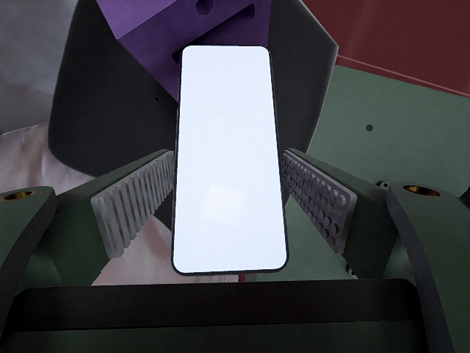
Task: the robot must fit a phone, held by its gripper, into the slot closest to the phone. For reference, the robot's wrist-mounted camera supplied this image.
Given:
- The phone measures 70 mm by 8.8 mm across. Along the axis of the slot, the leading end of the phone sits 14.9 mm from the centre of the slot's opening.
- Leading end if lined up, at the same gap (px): (222, 51)
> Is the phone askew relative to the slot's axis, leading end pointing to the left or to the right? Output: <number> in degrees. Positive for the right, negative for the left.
+22
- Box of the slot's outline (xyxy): [170, 1, 254, 66]
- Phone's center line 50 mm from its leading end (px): (227, 103)
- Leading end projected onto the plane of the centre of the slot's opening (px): (217, 32)
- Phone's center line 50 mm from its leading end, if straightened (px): (256, 101)
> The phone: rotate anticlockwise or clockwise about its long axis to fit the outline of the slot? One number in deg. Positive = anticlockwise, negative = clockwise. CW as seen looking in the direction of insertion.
+11
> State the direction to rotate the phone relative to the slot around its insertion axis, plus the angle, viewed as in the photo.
counterclockwise, 11°
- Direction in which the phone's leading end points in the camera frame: [-0.03, -0.97, 0.22]
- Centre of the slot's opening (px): (213, 36)
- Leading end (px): (225, 48)
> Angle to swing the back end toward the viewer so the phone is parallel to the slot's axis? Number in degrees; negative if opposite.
-17
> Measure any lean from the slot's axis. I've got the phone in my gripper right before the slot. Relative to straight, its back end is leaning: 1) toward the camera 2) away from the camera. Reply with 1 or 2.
1
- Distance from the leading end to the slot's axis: 3.8 mm
